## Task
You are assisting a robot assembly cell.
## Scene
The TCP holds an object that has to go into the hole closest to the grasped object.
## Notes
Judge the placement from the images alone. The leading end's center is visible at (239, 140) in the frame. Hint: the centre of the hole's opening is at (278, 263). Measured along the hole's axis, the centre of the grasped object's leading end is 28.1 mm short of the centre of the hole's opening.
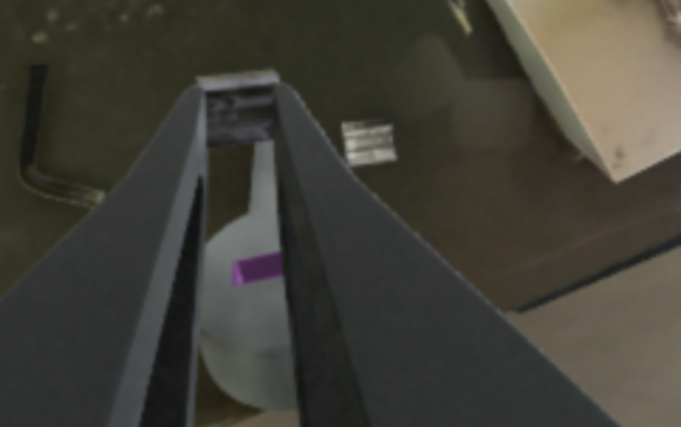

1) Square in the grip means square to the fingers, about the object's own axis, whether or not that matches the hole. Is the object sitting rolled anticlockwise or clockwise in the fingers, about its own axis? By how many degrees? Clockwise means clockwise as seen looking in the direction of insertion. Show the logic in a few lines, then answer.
Across its leading end, its midline runs from (200, 145) to (277, 136)
Square in the fingers, that would run from (200, 141) to (279, 140)
So it's rolled about 11° anticlockwise
So: anticlockwise, 11°
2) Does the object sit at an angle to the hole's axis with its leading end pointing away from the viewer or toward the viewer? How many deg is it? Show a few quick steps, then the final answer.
If it were straight, the object would be seen about 63° from end-on
It's seen about 60° from end-on
Its tail end leans 63 - 60 = 3° toward the viewer, so its leading end points away from the viewer
So: away, 3°
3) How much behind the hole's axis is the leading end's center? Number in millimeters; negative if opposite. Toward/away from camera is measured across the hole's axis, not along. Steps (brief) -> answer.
Leading end at (239, 140), hole at (278, 263)
Gap along the axis ≈ 28.1 mm
Pushed straight in, it lands at (278, 265)
Its miss has a component of 1.4 px toward the viewer
Scale that way ≈ 3.46 px/mm
Offset = 1.4 / 3.46 = 0.4 mm
So: -0.4
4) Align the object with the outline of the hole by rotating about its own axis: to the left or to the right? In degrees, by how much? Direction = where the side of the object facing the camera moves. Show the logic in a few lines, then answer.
Across its leading end, its midline runs from (200, 145) to (277, 136)
Matched to the hole, that would run from (200, 141) to (279, 140)
So it's rolled about 12° to the right
So: left, 12°
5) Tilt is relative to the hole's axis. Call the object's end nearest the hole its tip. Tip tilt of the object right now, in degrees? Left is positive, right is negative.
+14°
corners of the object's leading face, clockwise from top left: (199, 140), (275, 131), (280, 141), (202, 151)
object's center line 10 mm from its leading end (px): (238, 93)
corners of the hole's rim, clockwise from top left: (237, 261), (319, 243), (322, 265), (236, 284)
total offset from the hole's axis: 0.4 mm
